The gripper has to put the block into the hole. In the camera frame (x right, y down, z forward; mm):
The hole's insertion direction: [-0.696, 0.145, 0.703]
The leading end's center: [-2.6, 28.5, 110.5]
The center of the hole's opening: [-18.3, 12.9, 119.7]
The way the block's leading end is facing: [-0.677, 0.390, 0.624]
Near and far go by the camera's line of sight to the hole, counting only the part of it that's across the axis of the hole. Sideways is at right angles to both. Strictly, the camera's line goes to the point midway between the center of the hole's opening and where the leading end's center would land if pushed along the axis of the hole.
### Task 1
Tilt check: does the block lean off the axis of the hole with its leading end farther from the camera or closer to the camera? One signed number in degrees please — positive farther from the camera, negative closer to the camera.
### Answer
-1

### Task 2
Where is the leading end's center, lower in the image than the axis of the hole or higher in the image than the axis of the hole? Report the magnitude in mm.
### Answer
Lower, 17.4 mm

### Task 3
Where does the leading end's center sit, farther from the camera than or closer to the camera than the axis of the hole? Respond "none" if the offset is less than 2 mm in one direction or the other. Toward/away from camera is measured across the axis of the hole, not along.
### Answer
Farther

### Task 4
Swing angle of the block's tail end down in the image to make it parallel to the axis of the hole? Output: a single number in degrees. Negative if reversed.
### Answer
15
